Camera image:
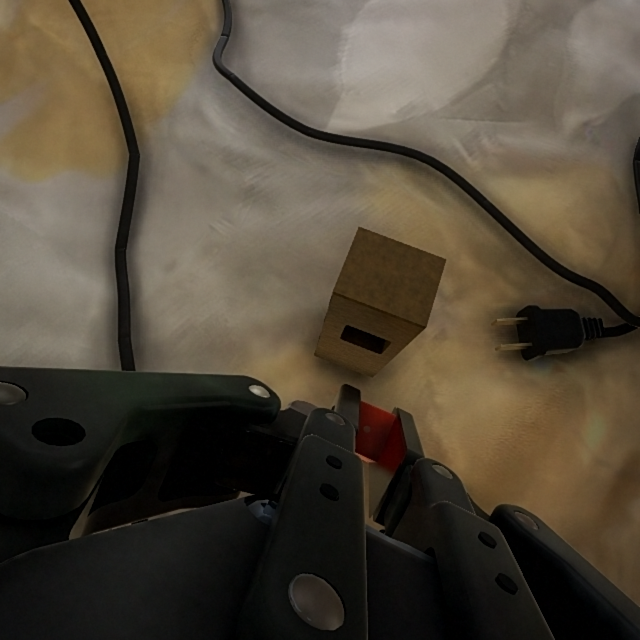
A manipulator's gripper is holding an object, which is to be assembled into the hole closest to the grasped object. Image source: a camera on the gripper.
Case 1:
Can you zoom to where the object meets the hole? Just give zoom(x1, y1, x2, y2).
zoom(280, 280, 490, 490)
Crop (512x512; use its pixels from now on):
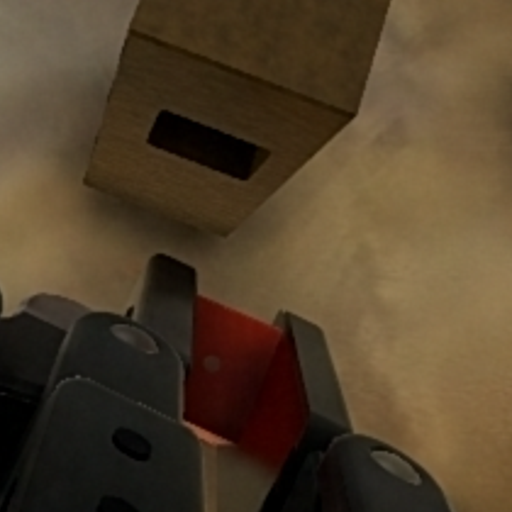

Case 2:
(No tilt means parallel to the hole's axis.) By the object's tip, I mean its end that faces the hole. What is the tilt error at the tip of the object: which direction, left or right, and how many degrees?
Right, 4.0°

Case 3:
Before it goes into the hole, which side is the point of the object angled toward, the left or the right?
It's angled toward the right.

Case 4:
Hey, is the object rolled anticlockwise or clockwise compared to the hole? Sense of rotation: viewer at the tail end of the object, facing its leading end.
anticlockwise

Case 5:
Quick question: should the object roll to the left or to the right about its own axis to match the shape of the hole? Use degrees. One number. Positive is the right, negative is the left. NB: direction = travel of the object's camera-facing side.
11.1

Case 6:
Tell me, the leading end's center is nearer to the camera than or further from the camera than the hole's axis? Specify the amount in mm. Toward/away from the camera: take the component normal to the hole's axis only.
2 mm further

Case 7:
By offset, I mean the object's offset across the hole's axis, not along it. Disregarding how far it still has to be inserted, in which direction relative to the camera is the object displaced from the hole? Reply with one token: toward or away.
away

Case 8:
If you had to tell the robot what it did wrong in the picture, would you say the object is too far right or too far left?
I'd say it's too far right.

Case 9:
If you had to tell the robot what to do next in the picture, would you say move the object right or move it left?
I'd say move it left.

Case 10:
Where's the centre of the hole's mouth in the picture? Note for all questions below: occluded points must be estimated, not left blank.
x=205, y=147

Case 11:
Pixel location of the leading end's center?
x=232, y=319

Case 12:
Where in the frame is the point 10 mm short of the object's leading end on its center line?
x=205, y=385

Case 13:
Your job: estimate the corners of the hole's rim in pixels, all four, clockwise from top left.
x=160, y=108, x=274, y=151, x=246, y=182, x=144, y=143

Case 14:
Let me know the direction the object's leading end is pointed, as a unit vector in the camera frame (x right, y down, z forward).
[0.42, -0.85, 0.34]

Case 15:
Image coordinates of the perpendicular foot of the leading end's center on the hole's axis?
x=155, y=288

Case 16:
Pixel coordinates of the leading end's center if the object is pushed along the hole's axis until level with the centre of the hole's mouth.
x=278, y=176
